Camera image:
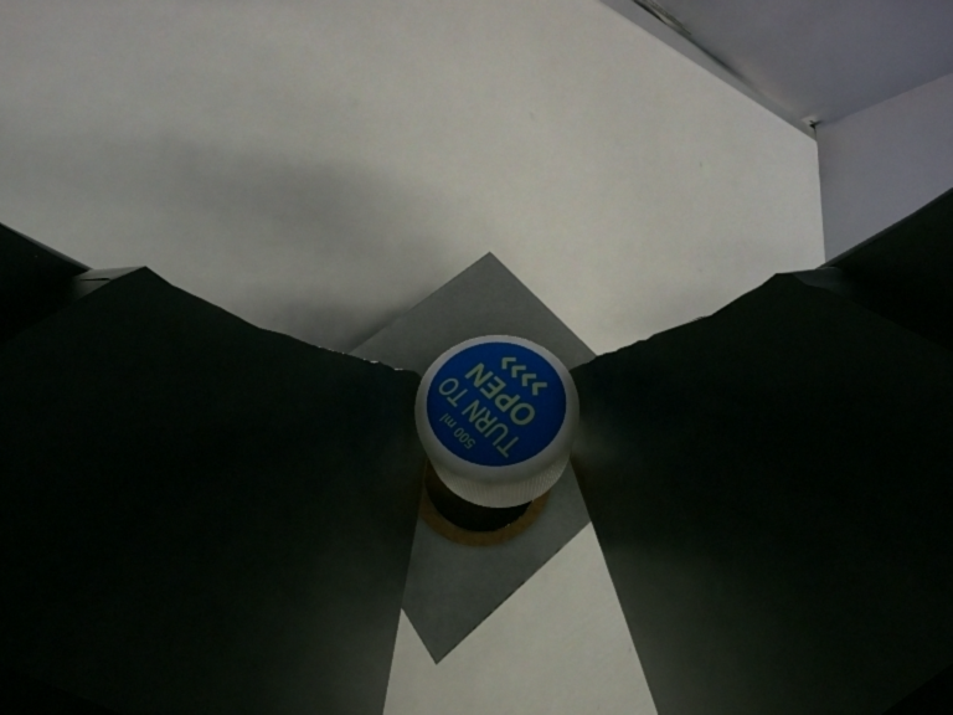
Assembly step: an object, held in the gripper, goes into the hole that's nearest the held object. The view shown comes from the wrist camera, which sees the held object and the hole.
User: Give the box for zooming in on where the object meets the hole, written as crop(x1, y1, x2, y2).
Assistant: crop(370, 310, 650, 590)
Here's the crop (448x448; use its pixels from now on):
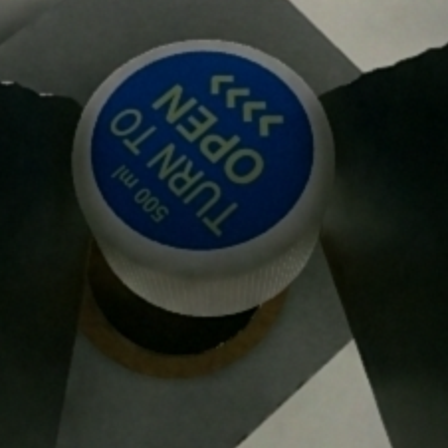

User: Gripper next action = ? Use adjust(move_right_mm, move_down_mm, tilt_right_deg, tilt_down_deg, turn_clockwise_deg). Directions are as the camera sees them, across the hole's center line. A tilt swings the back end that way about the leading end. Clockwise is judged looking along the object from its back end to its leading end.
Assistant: adjust(-6.1, 3.7, 0, 13, 0)
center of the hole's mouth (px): x=173, y=247
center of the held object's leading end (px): x=205, y=197
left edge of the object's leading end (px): x=92, y=199
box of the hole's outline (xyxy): [75, 149, 275, 357]
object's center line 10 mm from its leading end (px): x=202, y=164
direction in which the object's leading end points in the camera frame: [0.08, 0.56, 0.82]
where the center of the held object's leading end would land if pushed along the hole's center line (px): x=209, y=224
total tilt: 12.6°
